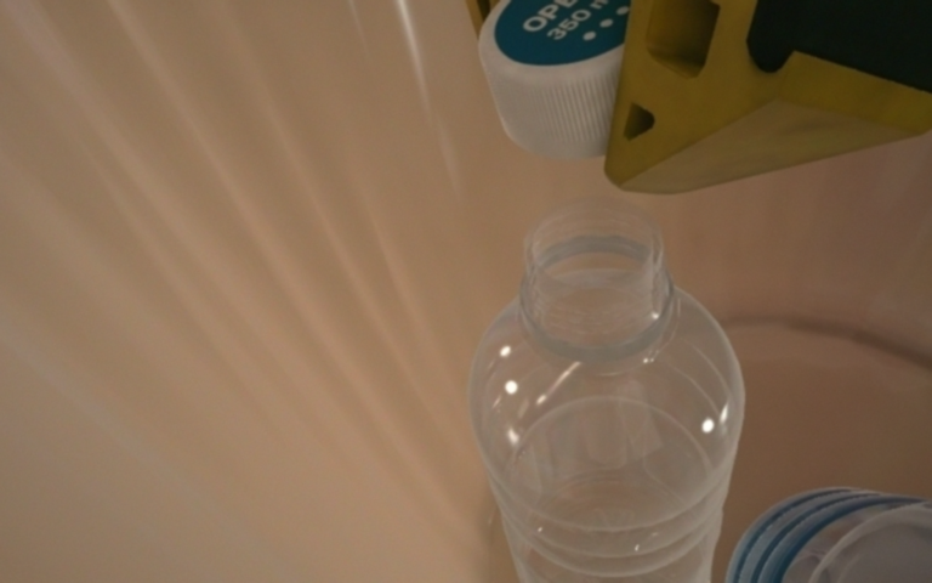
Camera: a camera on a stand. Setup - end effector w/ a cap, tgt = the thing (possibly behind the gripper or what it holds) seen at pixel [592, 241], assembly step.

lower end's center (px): (594, 92)
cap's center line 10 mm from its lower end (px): (581, 38)
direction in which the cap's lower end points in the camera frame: [0.31, 0.60, 0.74]
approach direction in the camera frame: [0.17, 0.65, 0.74]
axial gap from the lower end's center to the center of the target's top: 30.8 mm
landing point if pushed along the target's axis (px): (601, 231)

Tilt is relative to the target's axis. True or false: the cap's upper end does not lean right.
true

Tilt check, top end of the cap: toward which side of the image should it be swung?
Right

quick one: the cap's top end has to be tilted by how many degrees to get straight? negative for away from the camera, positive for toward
-3°

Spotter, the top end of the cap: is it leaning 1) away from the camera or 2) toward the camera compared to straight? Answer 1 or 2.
2

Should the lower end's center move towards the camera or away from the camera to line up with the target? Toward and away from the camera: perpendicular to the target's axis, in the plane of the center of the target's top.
towards
